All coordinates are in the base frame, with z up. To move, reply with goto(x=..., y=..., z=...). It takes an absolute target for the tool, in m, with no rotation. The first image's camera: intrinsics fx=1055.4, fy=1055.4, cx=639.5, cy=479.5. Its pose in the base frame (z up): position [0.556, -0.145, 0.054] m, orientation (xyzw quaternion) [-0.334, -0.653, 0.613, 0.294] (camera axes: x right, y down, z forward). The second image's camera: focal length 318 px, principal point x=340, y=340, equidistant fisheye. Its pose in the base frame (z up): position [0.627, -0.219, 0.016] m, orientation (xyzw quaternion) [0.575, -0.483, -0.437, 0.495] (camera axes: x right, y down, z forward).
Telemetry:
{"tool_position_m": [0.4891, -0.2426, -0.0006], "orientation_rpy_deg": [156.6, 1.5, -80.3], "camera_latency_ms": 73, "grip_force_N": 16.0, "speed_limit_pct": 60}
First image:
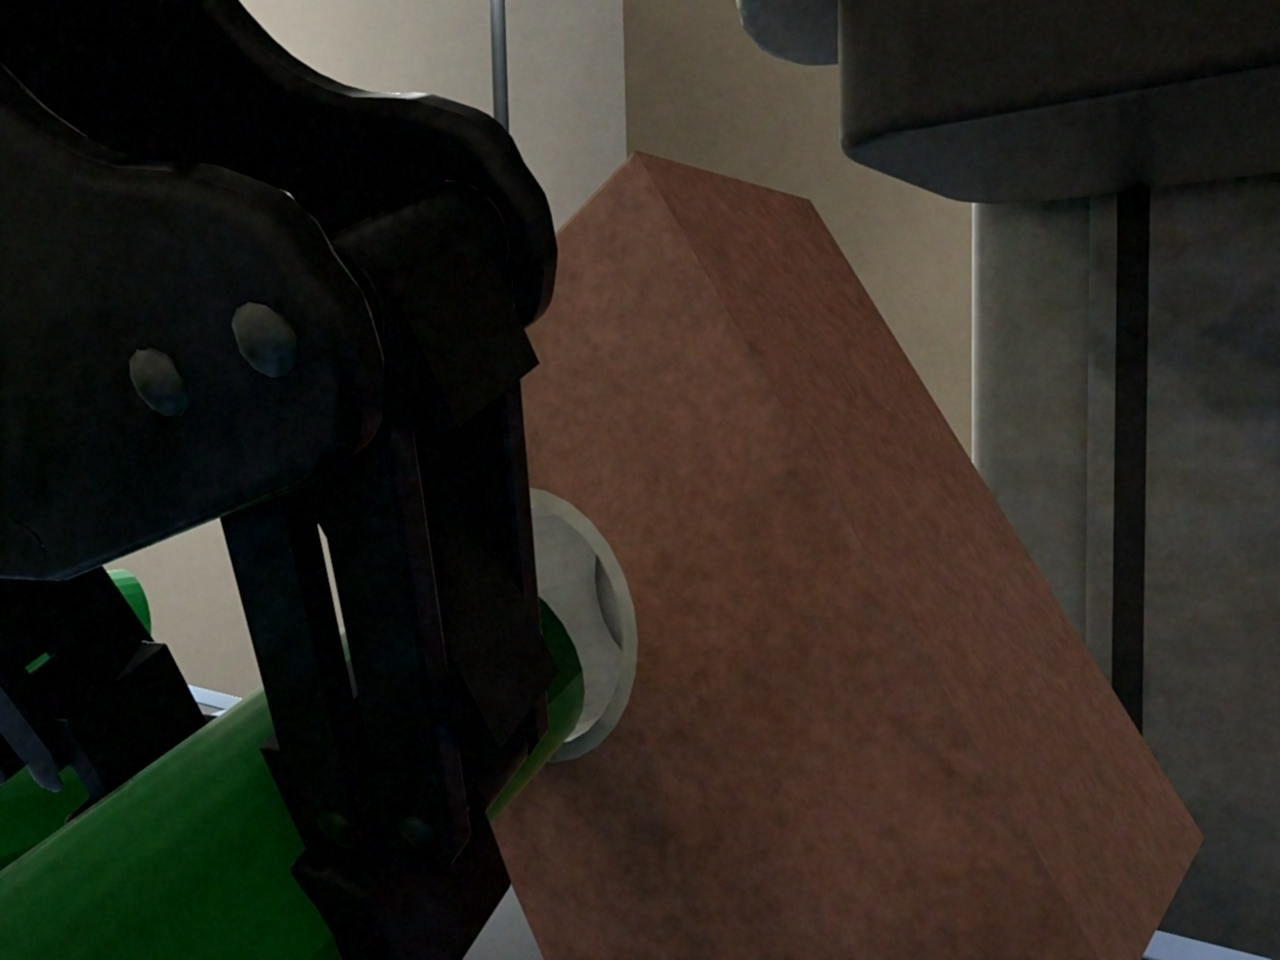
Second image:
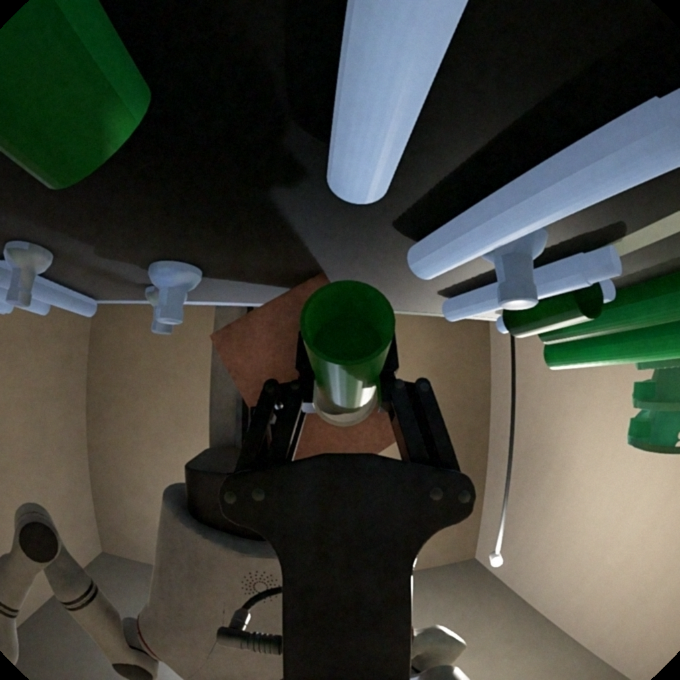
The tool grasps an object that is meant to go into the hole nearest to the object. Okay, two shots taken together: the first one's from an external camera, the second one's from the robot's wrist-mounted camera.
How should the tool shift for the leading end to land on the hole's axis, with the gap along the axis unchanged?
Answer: goto(x=0.4891, y=-0.2428, z=0.0029)
